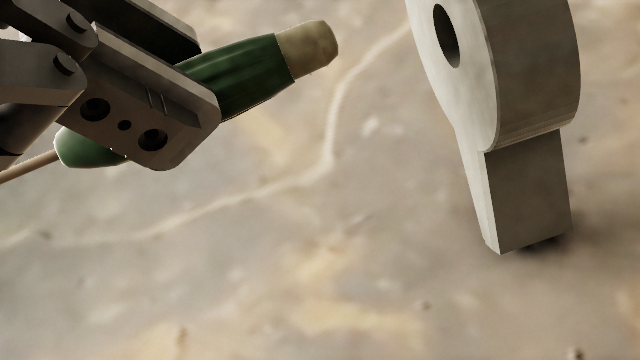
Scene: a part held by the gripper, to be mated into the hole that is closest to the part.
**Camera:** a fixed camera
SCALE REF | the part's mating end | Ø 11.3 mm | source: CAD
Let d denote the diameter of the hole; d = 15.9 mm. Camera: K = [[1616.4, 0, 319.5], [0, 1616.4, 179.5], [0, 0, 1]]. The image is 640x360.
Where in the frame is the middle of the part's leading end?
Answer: (335, 35)

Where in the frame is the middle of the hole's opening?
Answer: (446, 36)

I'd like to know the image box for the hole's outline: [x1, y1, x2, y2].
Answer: [432, 3, 460, 68]

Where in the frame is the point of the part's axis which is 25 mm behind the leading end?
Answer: (234, 78)

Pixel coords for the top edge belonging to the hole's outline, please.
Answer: (436, 3)

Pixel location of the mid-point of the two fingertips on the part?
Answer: (160, 90)

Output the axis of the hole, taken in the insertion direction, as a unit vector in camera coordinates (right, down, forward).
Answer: [0.93, -0.31, 0.18]

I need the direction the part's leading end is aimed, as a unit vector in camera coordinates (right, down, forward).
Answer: [0.92, -0.39, -0.03]

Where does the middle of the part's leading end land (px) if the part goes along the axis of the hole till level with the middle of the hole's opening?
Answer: (441, 2)

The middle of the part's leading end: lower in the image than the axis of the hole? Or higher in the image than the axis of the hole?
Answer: Higher

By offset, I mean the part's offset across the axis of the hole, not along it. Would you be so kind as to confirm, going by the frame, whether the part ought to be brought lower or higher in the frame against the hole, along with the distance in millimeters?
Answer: Lower, 7.8 mm

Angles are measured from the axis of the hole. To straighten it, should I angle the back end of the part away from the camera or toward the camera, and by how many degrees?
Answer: Toward the camera, 11.9 degrees

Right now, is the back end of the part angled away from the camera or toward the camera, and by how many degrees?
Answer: Away from the camera, 11.9 degrees

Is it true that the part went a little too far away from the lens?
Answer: No

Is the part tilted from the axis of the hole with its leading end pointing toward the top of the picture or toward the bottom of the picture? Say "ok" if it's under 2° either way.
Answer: Up

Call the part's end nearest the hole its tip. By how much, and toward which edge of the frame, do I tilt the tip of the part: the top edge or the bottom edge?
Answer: 5.4° toward the bottom edge
